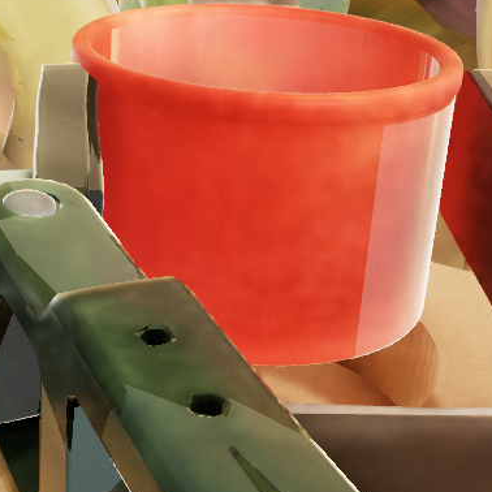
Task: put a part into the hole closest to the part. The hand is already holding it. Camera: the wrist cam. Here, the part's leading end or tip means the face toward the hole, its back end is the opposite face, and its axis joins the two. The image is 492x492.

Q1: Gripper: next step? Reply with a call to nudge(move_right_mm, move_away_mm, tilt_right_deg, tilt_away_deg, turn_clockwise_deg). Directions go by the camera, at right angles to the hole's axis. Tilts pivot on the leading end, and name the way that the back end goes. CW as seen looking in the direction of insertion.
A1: nudge(2.4, -2.2, 2, -5, 0)
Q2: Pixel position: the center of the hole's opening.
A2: (257, 334)
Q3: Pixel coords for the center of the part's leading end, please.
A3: (245, 286)
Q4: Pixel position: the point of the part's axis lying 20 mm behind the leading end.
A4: (255, 153)
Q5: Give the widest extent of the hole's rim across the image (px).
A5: 363
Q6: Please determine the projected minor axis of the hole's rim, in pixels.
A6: 187
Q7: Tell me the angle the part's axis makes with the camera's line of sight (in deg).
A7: 66
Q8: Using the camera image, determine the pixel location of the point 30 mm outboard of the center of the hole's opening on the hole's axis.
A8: (280, 140)
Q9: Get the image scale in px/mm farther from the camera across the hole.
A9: 3.6
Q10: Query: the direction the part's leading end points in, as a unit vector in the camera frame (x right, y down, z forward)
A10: [-0.03, 0.95, 0.32]
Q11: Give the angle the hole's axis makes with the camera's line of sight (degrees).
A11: 59
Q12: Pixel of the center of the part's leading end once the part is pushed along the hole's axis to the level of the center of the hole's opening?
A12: (241, 323)
